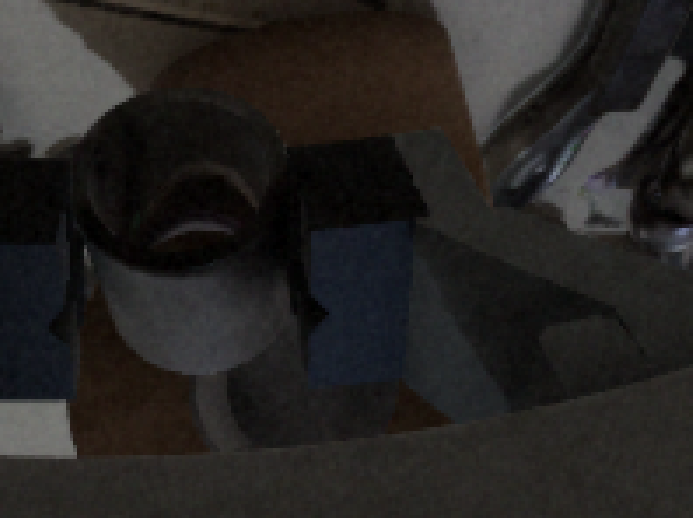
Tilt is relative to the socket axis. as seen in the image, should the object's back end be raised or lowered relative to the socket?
it should be lowered.

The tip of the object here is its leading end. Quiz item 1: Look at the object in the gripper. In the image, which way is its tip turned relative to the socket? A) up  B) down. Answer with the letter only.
B

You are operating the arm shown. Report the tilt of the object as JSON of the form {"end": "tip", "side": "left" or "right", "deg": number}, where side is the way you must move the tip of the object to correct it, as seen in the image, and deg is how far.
{"end": "tip", "side": "right", "deg": 10}

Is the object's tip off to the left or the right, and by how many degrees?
The left, 10°

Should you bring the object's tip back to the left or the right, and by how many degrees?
The right, 10°

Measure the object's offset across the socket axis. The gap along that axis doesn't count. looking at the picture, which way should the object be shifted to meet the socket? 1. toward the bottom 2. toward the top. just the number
1

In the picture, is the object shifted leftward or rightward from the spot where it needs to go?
It's shifted leftward.

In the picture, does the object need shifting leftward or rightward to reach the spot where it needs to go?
It needs shifting rightward.
